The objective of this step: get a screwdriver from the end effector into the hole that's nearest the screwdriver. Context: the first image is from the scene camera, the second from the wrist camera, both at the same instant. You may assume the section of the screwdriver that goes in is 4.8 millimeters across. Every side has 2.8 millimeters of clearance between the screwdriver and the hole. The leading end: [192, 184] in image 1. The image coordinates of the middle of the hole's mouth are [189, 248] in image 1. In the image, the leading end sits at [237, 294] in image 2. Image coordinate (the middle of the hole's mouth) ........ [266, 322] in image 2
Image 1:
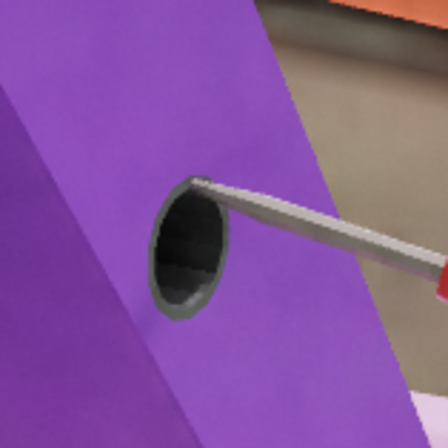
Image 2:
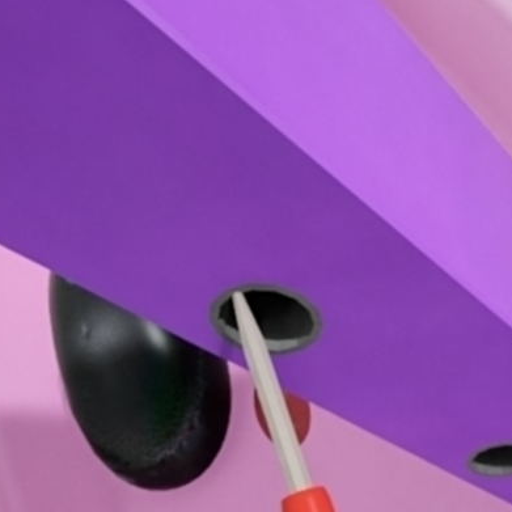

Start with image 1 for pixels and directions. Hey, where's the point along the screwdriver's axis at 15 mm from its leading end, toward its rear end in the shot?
[363, 242]
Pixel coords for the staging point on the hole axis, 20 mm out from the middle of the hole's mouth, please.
[400, 286]
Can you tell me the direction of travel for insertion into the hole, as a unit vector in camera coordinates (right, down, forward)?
[-0.89, -0.13, 0.43]
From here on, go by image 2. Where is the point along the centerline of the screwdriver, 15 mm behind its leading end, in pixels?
[280, 427]
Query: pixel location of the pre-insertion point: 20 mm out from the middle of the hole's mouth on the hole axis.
[253, 486]
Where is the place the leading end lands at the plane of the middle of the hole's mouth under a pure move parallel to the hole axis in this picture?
[238, 286]
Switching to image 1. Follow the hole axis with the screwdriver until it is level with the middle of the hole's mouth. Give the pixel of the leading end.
[181, 182]
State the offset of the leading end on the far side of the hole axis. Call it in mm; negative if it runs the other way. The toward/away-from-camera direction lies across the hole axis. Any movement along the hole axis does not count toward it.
-3.1
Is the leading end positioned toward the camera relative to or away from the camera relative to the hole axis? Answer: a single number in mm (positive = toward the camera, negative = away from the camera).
3.1
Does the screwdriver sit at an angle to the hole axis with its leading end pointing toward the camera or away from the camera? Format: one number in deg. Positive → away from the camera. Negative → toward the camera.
-20
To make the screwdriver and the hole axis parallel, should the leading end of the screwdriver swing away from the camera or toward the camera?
away
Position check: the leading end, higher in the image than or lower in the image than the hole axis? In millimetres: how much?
5.2 mm higher
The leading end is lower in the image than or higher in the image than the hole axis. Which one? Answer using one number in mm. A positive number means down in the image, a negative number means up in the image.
-5.2
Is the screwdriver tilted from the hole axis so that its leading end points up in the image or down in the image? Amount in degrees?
9° up
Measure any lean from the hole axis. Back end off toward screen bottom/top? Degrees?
Toward screen bottom, 9°
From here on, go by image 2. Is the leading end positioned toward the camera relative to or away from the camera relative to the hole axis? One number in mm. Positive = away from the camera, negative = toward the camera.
-5.1
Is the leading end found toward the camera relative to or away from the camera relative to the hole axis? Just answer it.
toward
